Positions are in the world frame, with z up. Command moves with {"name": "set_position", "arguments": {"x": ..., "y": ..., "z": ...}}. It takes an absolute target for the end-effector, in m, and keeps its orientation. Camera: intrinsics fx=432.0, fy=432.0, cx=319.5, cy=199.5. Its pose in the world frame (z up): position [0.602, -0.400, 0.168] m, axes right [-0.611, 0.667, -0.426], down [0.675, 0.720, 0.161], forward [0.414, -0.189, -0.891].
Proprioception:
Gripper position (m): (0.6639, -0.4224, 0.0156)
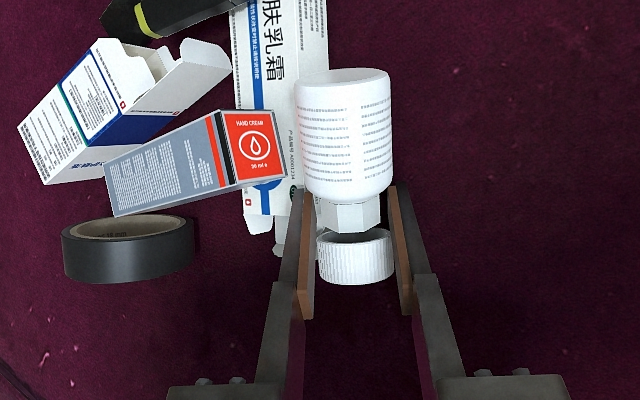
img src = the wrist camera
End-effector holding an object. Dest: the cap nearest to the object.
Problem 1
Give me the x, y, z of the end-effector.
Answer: (0.6639, -0.4224, 0.0156)
